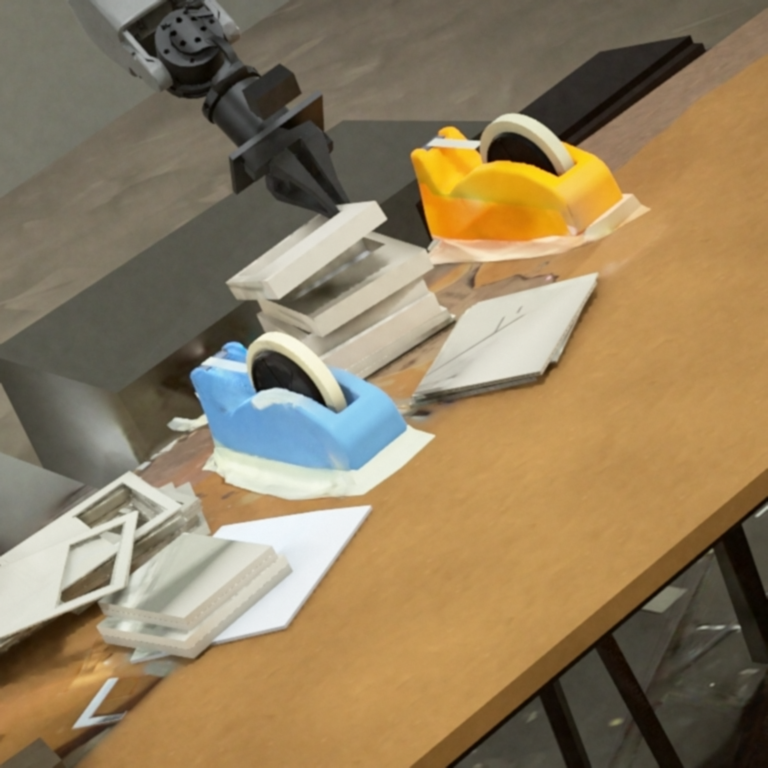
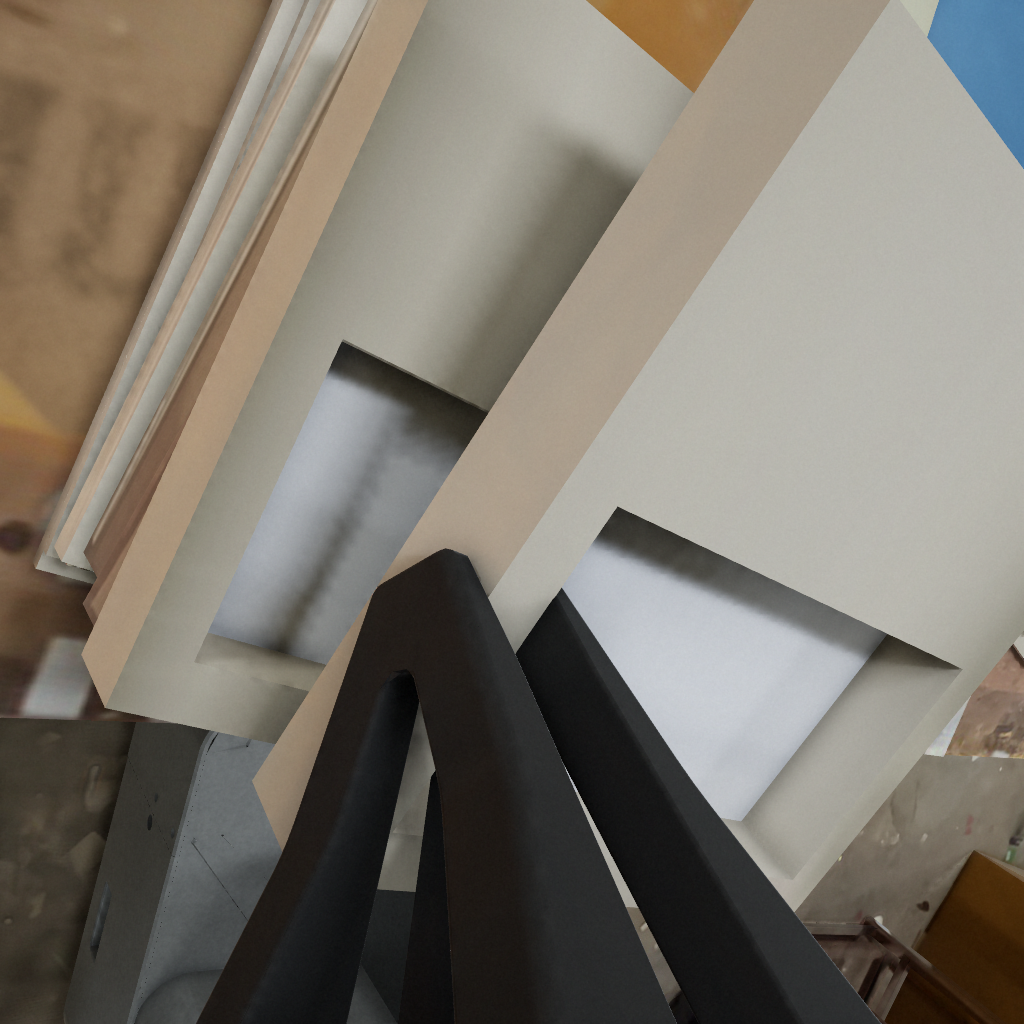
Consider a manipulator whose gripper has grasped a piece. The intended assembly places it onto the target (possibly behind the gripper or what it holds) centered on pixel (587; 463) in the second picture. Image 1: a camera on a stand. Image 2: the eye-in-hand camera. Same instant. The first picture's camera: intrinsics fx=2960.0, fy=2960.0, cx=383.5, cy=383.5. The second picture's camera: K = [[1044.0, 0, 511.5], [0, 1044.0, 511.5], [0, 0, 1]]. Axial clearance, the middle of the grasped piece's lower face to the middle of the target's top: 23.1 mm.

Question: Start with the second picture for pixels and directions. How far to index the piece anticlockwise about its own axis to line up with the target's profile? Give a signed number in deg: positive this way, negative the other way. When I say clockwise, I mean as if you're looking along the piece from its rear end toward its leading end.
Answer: 0.8

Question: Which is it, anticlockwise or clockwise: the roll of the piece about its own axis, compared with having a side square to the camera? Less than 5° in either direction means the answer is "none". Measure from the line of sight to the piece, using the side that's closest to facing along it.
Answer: anticlockwise

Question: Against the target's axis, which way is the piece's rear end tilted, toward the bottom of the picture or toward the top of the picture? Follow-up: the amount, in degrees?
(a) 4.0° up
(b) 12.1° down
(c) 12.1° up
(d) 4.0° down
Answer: b

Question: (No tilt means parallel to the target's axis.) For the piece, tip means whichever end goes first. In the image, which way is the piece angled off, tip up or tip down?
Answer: Tip up

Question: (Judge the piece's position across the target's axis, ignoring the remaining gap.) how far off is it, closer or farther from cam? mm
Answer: farther, 18.4 mm

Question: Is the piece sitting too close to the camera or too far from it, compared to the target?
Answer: Too far

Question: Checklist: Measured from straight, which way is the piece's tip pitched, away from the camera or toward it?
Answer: The tip is pitched 4.9° toward the camera.

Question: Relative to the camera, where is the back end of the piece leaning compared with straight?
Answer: Away from the camera
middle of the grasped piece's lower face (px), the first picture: [311, 260]
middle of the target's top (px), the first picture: [339, 272]
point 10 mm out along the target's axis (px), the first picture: [334, 262]
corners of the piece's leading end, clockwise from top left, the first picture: [237, 299], [341, 223], [387, 219], [279, 299]
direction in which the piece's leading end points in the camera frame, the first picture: [0.54, 0.81, 0.21]
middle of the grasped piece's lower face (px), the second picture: [745, 543]
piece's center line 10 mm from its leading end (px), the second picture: [786, 576]
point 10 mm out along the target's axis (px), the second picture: [622, 479]
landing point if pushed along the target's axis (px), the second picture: [657, 502]
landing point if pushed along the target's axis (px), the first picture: [321, 282]

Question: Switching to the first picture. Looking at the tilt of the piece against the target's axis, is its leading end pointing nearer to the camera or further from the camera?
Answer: nearer

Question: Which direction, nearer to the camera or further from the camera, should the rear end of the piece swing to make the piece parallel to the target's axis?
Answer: nearer
